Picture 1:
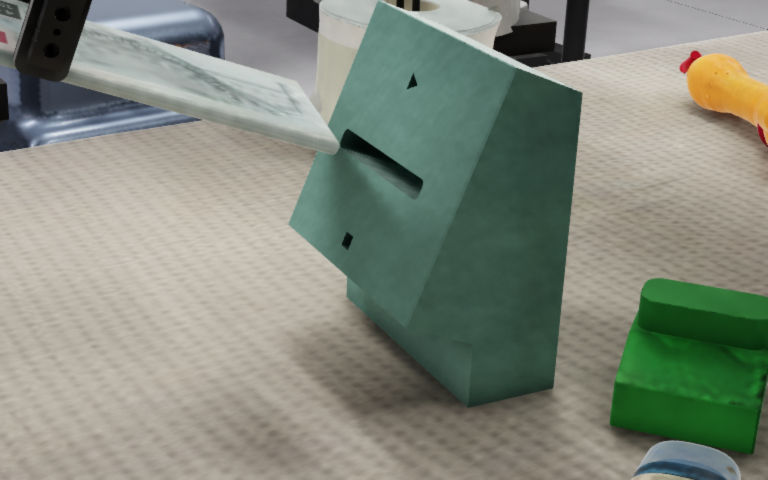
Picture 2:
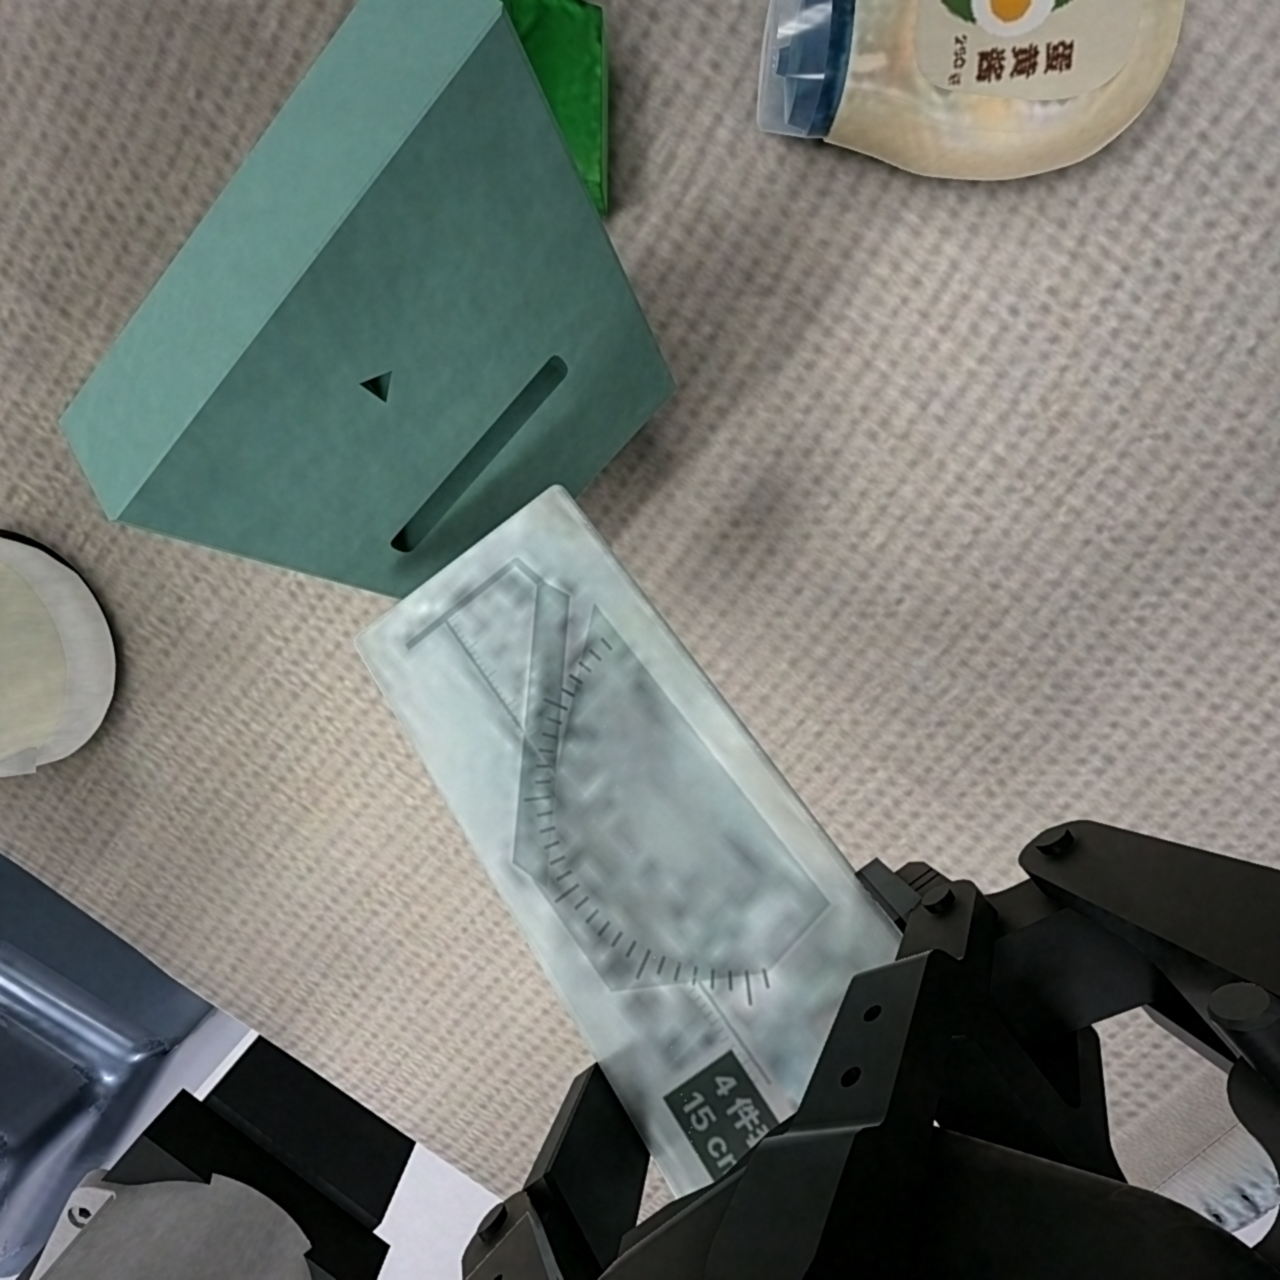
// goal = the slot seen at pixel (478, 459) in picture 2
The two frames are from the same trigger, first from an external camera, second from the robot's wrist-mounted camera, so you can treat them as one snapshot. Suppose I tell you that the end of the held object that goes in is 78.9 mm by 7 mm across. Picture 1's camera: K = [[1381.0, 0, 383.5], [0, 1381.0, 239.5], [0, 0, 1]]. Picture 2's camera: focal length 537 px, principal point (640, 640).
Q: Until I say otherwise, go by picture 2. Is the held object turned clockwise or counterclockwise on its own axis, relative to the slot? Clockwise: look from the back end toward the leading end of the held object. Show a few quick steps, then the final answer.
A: Across its leading end, its midline runs from (356, 639) to (559, 484)
Matched to the slot, that would run from (369, 641) to (552, 475)
So it's rolled about 8° clockwise
Answer: Clockwise
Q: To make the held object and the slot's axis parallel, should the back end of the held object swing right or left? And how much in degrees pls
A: 6° right
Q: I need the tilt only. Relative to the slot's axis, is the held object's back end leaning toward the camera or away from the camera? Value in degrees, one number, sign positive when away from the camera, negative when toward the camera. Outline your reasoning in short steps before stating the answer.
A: If it were straight, the held object would be seen about 53° from end-on
It's seen about 58° from end-on
Its back end leans 58 - 53 = 5° away from the camera, so its leading end points toward the camera
Answer: 5
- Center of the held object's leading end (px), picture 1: (316, 117)
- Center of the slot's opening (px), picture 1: (379, 162)
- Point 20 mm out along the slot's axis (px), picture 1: (345, 152)
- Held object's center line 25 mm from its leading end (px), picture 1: (269, 103)
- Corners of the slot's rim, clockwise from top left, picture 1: (346, 127), (424, 181), (416, 201), (338, 145)
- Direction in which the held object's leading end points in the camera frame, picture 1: [0.87, 0.21, 0.45]
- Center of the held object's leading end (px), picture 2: (456, 562)
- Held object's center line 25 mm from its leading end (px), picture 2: (498, 626)
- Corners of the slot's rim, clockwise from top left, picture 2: (556, 351), (570, 370), (409, 554), (386, 546)
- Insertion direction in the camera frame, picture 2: [-0.64, -0.70, 0.32]
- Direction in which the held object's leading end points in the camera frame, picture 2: [-0.57, -0.78, 0.25]
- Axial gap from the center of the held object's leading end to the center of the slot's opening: 27.0 mm
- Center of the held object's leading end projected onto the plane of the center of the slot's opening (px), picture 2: (411, 506)
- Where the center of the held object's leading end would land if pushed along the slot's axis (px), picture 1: (362, 131)
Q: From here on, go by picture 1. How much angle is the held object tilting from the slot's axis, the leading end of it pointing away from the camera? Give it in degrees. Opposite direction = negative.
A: -7
